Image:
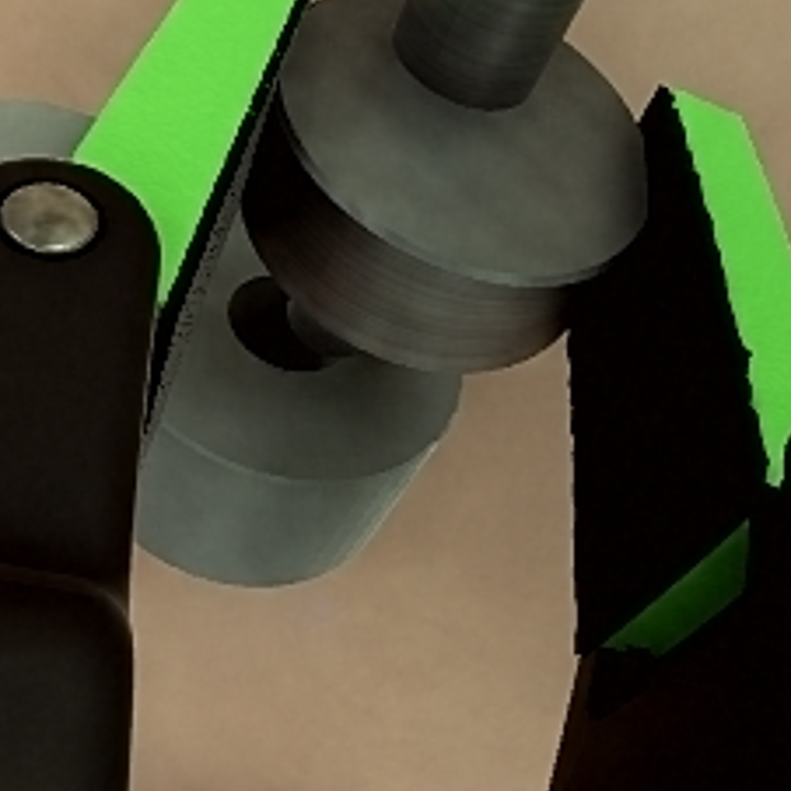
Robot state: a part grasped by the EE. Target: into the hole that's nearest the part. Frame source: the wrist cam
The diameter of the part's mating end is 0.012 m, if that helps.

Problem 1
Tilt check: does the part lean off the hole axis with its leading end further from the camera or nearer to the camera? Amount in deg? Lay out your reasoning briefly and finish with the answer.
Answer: If it were straight, the part would be seen about 46° from end-on
It's seen about 37° from end-on
Its tail end leans 46 - 37 = 9° nearer to the camera, so its leading end points further from the camera
So: further, 9°
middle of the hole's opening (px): (289, 321)
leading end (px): (332, 318)
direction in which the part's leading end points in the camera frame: [-0.27, 0.63, 0.73]
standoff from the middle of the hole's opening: 2.6 mm
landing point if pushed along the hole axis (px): (326, 332)
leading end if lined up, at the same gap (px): (295, 308)
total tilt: 10°
